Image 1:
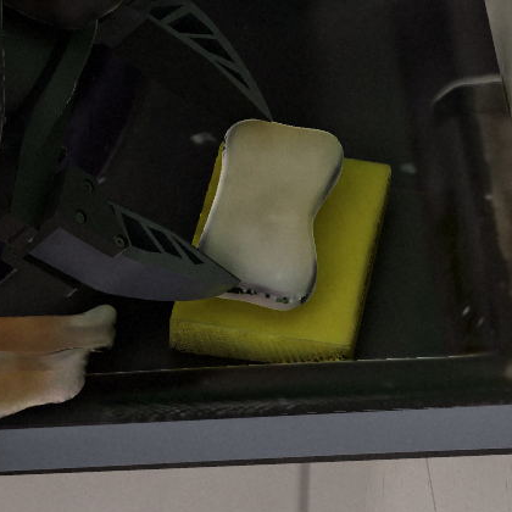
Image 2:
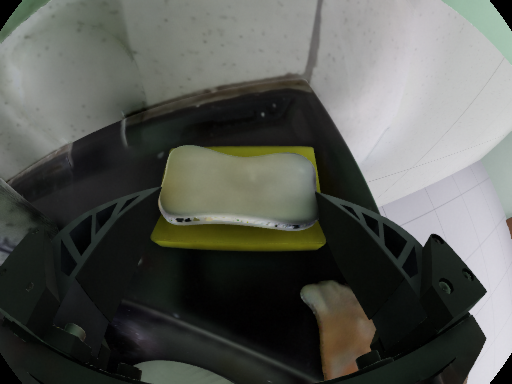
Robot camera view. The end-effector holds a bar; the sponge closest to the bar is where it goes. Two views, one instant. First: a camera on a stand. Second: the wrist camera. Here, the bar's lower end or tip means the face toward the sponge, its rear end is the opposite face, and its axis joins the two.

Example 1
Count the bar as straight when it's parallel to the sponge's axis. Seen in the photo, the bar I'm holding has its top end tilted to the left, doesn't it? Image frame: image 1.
No

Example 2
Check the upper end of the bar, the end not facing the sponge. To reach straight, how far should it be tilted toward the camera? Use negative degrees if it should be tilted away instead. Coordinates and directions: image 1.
-6.3°

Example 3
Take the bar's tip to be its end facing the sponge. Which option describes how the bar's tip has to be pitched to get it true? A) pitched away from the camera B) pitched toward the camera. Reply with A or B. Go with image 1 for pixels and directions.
B

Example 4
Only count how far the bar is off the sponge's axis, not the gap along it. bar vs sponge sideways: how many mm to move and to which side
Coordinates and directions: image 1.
6.8 mm, right

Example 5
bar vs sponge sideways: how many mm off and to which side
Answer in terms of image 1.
6.8 mm, left

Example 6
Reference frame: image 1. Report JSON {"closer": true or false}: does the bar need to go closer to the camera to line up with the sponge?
{"closer": false}

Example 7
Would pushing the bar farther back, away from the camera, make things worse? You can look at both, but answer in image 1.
No
